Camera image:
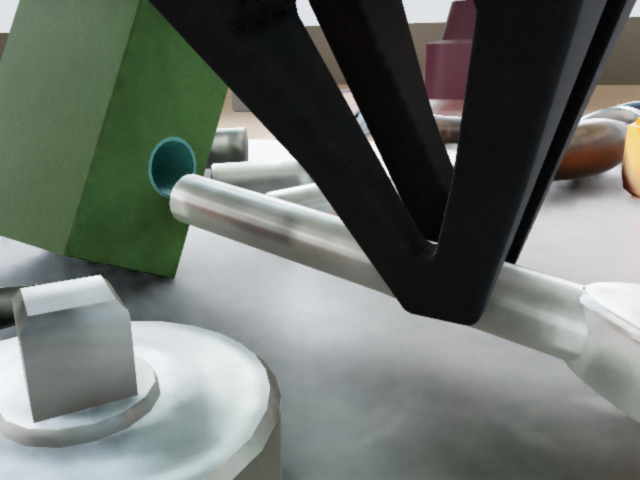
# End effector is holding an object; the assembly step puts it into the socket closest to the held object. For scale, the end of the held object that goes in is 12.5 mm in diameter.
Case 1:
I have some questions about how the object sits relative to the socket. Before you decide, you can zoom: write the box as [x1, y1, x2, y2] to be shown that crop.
[70, 70, 340, 340]
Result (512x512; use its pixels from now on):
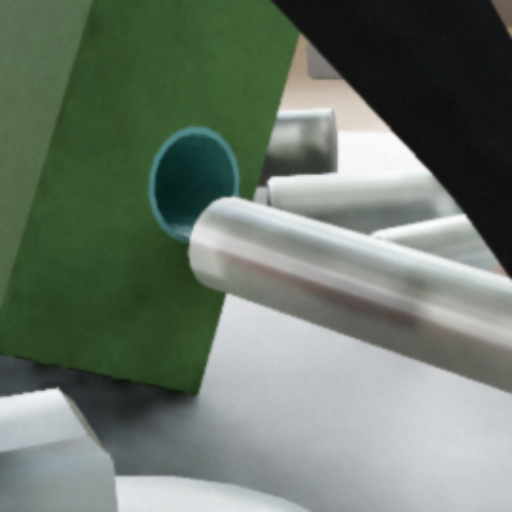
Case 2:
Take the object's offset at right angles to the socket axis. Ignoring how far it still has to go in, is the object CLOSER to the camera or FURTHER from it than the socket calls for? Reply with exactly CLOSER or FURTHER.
CLOSER
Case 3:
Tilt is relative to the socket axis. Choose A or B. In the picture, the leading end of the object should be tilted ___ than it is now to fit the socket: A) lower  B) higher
A
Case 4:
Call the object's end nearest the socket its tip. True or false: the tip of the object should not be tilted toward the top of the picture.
True
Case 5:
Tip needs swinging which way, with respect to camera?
Away from the camera.
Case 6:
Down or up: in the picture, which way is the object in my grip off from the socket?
down
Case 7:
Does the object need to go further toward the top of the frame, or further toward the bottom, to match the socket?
Further toward the top
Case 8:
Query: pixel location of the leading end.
[216, 240]
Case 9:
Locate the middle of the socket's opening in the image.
[195, 185]
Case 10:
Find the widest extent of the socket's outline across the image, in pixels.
104 px
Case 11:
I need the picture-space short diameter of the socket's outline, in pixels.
80 px
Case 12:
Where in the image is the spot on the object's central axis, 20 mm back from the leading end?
[329, 276]
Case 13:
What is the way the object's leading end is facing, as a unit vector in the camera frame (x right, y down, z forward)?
[-0.82, -0.26, 0.51]
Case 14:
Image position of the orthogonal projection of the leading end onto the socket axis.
[238, 191]
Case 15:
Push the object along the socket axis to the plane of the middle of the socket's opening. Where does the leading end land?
[174, 232]
